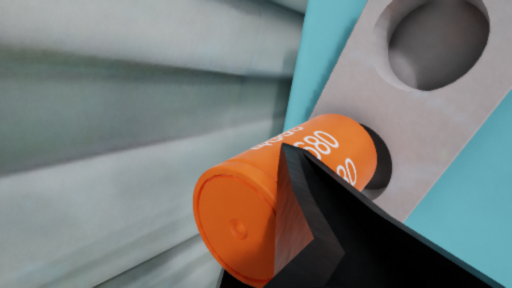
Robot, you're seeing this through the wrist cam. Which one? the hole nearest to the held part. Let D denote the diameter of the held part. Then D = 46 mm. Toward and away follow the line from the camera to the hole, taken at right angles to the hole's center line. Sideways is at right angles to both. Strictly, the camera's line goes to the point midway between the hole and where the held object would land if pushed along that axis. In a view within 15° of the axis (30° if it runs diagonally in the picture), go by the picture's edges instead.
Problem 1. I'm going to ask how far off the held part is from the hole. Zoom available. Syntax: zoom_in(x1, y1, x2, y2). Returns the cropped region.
zoom_in(190, 30, 440, 280)
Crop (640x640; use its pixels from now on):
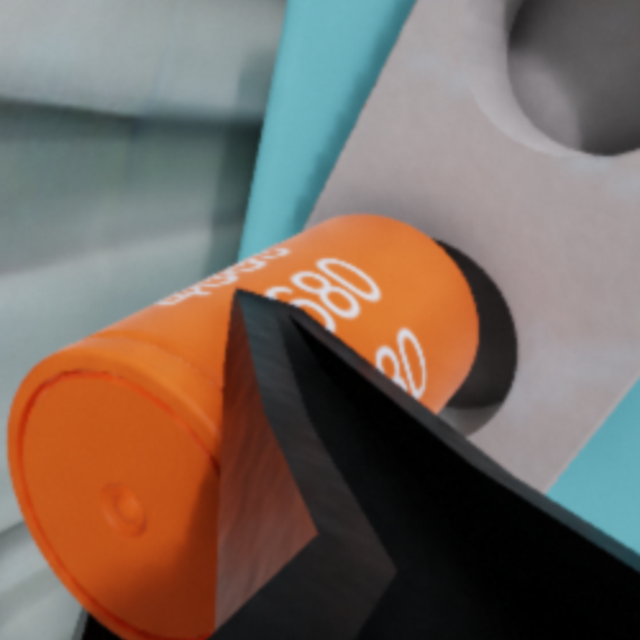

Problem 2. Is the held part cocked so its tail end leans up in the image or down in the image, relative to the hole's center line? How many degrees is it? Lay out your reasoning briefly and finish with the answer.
Leading end at (369, 317)
50 mm back along its center line: (250, 410)
If it were straight, that would be at (243, 369)
The difference has a component of 40.4 px down in the image
At about 6.08 px/mm, that's 40.4 / 6.08 = 6.6 mm
Its tail end leans asin(6.6 / 50) = 8° that way, so its leading end points up in the image
So: Down, 8°

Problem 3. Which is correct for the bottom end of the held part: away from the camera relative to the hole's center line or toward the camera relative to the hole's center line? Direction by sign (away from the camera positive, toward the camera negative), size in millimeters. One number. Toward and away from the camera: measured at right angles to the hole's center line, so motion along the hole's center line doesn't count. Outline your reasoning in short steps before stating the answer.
Leading end at (369, 317), hole at (402, 342)
Gap along the axis ≈ 3.5 mm
Pushed straight in, it lands at (376, 314)
Its miss has a component of 10.2 px away from the camera
Scale that way ≈ 4.25 px/mm
Offset = 10.2 / 4.25 = 2.4 mm
So: 2.4
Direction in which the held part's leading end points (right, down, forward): [0.60, -0.29, 0.75]
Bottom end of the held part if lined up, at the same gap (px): (395, 345)
